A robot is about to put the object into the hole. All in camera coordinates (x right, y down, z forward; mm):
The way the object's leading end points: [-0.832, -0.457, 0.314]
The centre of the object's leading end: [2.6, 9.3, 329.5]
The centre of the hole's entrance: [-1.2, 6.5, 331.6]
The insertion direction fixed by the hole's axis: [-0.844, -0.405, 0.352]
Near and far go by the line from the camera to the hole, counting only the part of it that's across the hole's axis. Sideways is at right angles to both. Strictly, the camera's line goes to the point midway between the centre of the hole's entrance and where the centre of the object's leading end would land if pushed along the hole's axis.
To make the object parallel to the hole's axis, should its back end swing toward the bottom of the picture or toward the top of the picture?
Up

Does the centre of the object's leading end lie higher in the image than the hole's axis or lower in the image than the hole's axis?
Lower

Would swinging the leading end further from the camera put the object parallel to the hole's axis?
Yes
